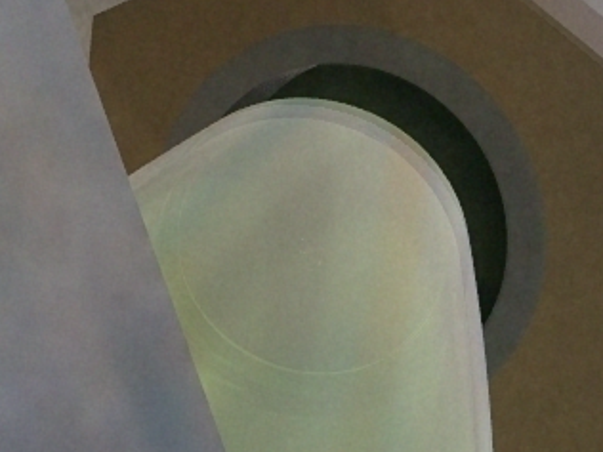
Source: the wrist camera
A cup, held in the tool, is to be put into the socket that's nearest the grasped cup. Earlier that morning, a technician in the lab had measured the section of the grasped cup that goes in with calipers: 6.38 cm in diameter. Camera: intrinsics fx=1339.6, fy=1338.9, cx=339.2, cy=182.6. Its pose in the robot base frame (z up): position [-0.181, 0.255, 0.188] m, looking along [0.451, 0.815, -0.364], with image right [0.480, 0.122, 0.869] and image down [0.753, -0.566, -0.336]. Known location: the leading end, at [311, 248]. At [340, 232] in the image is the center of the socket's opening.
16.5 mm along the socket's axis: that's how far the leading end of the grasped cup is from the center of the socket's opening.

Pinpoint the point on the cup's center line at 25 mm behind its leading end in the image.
[283, 306]
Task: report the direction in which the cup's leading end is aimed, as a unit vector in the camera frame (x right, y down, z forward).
[0.17, -0.34, 0.92]
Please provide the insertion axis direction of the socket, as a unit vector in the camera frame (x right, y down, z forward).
[0.32, -0.17, 0.93]
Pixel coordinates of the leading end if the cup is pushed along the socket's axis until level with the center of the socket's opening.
[340, 230]
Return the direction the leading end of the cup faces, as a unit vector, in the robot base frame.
[0.24, 0.97, -0.08]
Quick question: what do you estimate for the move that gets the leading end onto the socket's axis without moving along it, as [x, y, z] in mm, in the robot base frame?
[0.4, -0.2, -0.2]
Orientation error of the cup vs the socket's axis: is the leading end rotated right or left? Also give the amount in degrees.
Left, 9°
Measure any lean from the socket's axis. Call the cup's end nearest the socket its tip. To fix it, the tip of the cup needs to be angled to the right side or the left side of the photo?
It needs to be angled to the right side.
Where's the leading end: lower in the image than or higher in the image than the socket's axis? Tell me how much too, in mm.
Higher, 0.5 mm
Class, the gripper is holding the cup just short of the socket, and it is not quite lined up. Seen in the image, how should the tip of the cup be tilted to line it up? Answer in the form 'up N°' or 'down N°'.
down 10°
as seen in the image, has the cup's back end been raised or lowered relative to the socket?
it's been lowered.
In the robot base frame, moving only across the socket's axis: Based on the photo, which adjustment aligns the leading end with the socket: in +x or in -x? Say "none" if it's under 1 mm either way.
none
